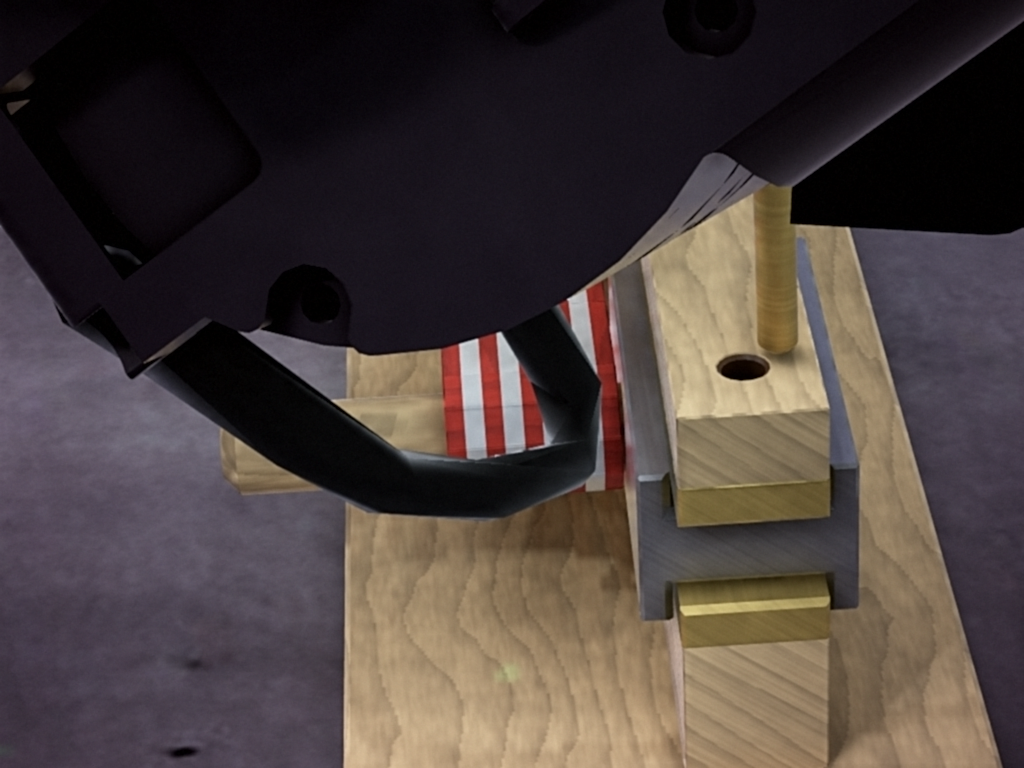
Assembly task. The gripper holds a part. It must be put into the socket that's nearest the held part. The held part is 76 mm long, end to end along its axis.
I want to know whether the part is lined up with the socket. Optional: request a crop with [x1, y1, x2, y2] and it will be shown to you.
[680, 180, 930, 430]
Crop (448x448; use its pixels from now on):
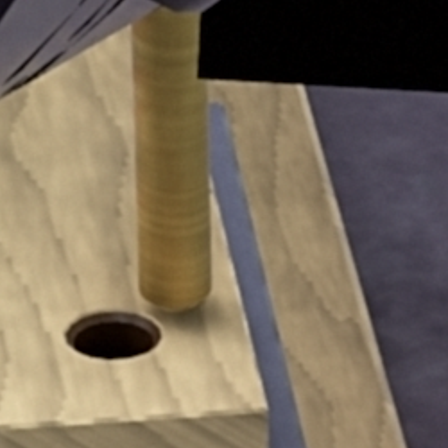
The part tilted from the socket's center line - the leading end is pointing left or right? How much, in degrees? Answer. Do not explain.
right, 1 deg
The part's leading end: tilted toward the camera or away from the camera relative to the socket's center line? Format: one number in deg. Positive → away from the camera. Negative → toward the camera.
+6
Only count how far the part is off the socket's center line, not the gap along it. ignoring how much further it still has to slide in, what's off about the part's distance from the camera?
it's too far
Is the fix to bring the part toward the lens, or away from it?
Toward the lens, 4 mm.
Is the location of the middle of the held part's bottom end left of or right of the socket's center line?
right
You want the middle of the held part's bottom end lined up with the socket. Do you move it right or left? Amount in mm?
left, 5 mm
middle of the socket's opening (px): [113, 333]
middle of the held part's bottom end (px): [175, 300]
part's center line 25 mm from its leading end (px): [169, 44]
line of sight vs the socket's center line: 59 deg
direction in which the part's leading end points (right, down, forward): [0.07, 0.80, 0.60]
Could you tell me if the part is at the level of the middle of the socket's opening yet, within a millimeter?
yes
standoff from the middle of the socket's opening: 1 mm
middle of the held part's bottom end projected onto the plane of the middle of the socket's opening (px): [175, 308]
